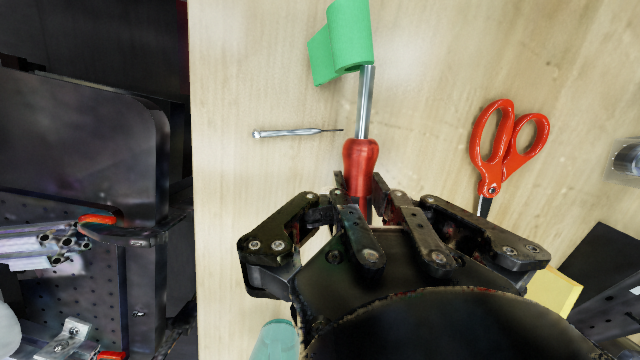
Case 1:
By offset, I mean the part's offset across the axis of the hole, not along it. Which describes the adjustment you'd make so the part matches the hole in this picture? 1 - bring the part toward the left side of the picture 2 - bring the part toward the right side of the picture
1

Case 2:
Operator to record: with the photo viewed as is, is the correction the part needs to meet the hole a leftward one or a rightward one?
Leftward

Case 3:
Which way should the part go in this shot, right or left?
It should go left.

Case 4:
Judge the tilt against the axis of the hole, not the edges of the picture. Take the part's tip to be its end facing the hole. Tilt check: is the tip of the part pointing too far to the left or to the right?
right

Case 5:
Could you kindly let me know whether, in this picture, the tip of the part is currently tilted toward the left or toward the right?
The tip is tilted toward the right.

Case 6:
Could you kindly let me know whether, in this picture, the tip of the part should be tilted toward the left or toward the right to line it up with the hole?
The tip should be tilted toward the left.
